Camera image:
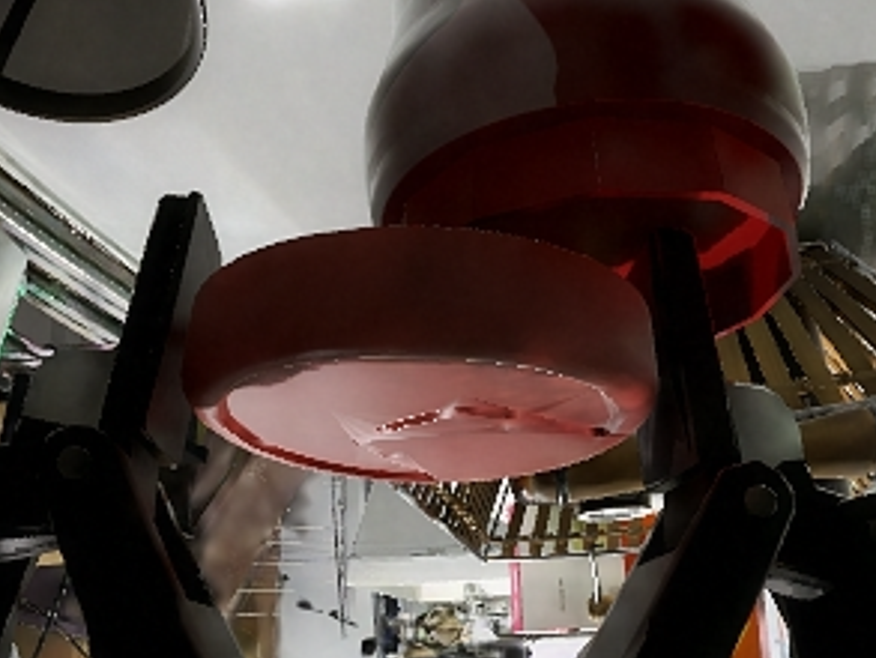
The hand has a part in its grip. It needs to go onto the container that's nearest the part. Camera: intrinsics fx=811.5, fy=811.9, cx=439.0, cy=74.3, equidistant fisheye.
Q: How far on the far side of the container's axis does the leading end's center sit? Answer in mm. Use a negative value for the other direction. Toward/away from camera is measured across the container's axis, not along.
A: 3.1
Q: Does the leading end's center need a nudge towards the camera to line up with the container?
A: Yes
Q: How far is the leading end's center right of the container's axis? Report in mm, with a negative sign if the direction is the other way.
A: -25.9
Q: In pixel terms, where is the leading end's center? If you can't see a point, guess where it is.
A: (420, 342)
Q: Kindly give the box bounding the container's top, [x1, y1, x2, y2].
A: [396, 189, 802, 370]
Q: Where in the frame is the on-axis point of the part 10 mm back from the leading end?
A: (419, 407)
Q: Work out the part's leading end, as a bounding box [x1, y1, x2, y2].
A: [192, 223, 649, 413]
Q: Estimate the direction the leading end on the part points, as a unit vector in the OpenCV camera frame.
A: [0.01, -0.74, 0.67]
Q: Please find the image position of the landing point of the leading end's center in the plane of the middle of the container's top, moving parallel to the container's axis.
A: (421, 316)
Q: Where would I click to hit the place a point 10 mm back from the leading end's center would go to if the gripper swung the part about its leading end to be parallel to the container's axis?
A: (418, 408)
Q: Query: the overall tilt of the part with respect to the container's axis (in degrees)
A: 1 degree
